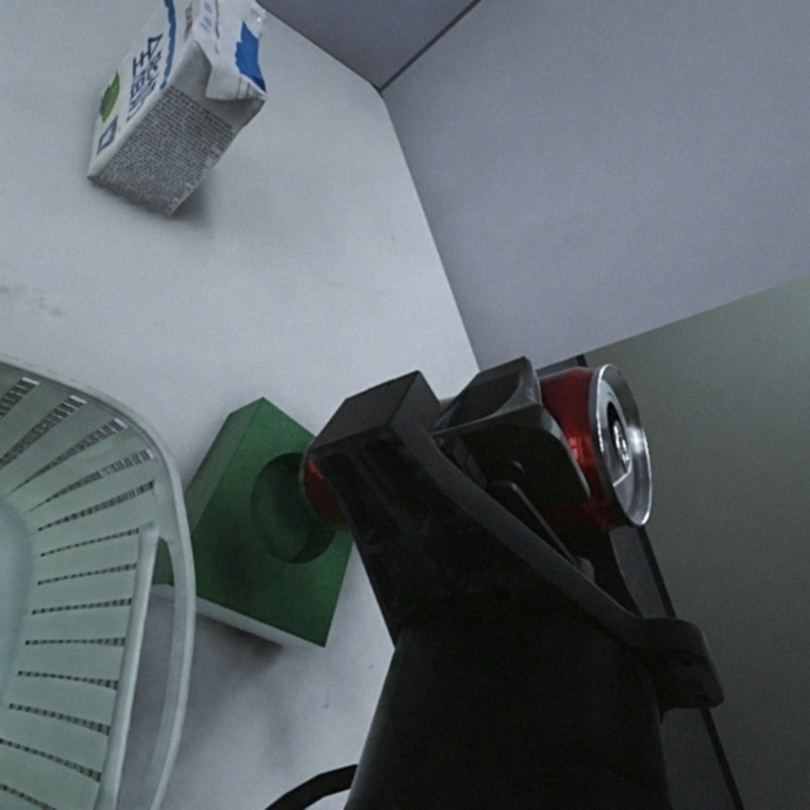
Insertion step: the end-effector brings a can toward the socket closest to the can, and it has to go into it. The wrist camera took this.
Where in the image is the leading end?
(338, 478)
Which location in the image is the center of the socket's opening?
(299, 506)
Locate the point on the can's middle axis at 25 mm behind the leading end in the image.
(370, 474)
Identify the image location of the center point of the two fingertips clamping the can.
(540, 437)
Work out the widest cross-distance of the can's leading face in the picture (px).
98
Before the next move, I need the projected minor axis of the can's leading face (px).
75
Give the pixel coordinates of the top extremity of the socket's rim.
(288, 452)
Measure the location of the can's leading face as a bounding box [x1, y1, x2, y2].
[297, 430, 372, 528]
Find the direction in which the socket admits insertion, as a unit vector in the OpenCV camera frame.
[-0.77, 0.28, 0.58]
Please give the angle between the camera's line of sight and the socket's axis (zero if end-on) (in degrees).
38.4
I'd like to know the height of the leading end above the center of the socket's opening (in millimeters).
18
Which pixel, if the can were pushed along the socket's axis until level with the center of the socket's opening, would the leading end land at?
(316, 484)
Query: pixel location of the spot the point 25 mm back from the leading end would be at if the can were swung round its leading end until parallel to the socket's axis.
(371, 469)
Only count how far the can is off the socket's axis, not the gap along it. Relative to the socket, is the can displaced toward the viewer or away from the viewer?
Away from the viewer
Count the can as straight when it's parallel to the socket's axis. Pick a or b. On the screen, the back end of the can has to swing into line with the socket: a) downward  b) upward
b
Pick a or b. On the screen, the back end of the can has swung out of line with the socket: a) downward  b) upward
a
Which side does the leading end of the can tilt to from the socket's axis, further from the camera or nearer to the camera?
Further
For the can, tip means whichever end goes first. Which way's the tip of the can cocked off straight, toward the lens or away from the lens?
Away
